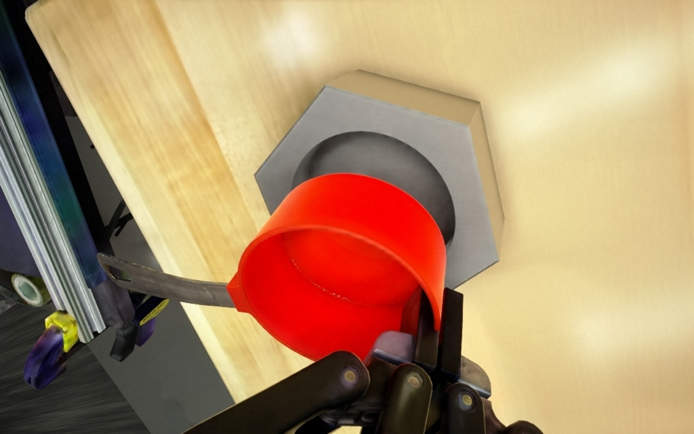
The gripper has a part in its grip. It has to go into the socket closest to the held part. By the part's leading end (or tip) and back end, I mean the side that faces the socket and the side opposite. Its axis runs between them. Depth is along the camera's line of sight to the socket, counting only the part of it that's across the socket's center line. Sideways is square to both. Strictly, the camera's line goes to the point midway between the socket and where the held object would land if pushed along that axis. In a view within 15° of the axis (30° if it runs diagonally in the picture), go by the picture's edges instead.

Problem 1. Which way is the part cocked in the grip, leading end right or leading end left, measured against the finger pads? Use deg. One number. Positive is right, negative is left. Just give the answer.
3
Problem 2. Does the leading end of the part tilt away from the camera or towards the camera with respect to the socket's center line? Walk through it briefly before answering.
Leading end at (358, 244)
30 mm back along its center line: (337, 298)
If it were straight, that would be at (330, 286)
The difference has a component of 7.1 px away from the camera
At about 2.08 px/mm, that's 7.1 / 2.08 = 3.4 mm
Its back end leans asin(3.4 / 30) = 7° that way, so its leading end points towards the camera
Answer: towards
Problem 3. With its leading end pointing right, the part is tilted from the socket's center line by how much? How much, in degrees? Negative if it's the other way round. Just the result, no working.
-9
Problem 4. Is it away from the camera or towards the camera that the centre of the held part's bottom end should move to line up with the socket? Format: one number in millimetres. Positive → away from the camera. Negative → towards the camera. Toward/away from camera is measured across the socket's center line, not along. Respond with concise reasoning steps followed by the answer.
Leading end at (358, 244), socket at (367, 215)
Gap along the axis ≈ 11.0 mm
Pushed straight in, it lands at (367, 231)
Its miss has a component of 13.4 px away from the camera
Scale that way ≈ 1.96 px/mm
Offset = 13.4 / 1.96 = 6.8 mm
Answer: -6.8
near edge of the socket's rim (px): (414, 148)
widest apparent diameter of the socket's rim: 173 px
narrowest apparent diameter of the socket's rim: 146 px
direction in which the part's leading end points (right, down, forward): [0.28, -0.59, 0.75]
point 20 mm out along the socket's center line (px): (351, 238)
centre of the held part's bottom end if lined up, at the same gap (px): (359, 227)
